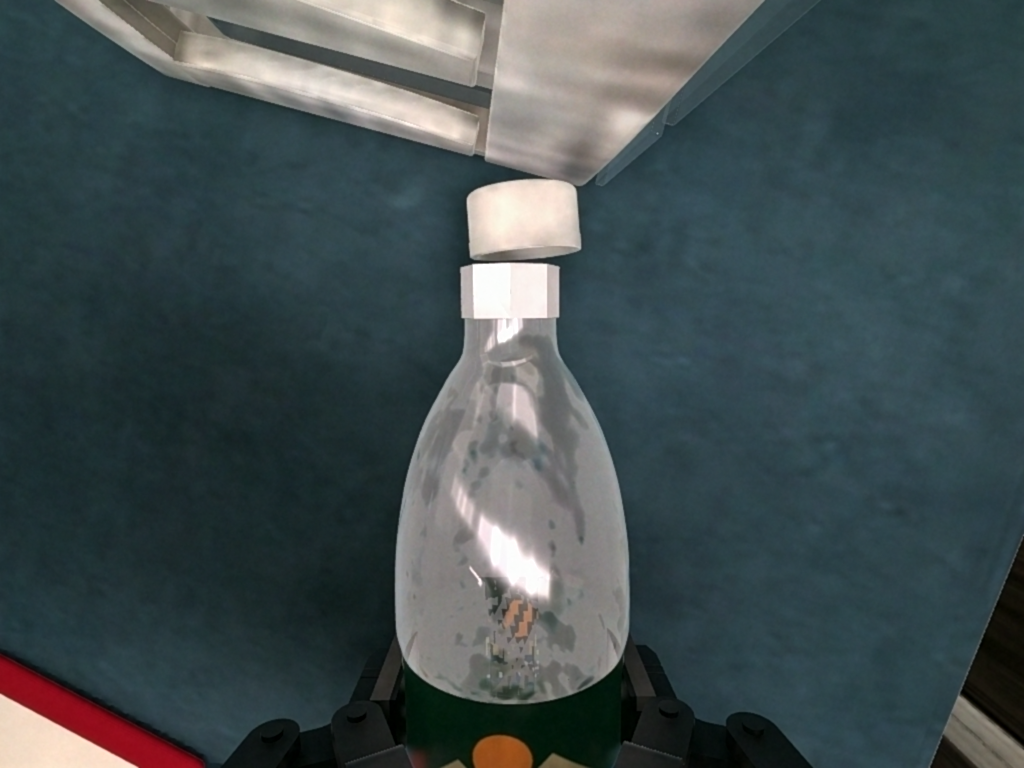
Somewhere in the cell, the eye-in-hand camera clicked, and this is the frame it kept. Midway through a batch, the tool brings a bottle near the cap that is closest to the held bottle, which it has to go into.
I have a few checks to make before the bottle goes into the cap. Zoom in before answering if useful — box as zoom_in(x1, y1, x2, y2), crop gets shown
zoom_in(270, 210, 660, 600)
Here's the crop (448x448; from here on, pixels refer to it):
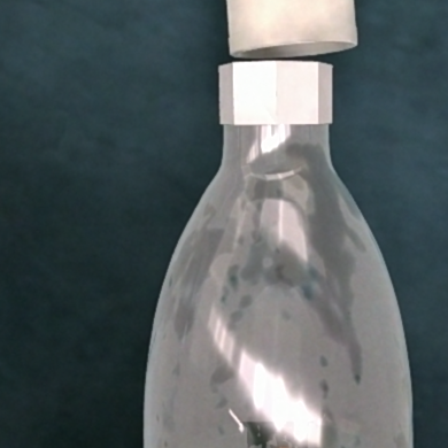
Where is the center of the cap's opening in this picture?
x=293, y=50
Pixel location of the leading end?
x=275, y=65
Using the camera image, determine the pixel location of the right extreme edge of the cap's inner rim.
x=349, y=46
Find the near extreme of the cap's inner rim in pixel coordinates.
x=294, y=43
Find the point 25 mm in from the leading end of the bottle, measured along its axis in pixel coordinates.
x=276, y=170
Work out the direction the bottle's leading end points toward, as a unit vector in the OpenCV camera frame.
[-0.01, -0.99, -0.14]
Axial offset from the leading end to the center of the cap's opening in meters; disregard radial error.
0.0042 m
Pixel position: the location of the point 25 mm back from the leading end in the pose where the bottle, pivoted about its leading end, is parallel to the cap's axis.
x=283, y=170
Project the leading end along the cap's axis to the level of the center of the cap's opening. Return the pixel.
x=274, y=47
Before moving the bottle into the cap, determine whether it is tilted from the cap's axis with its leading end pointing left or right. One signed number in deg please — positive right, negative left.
4.0
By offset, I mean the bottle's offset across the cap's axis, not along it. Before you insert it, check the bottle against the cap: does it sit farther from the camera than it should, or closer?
Closer
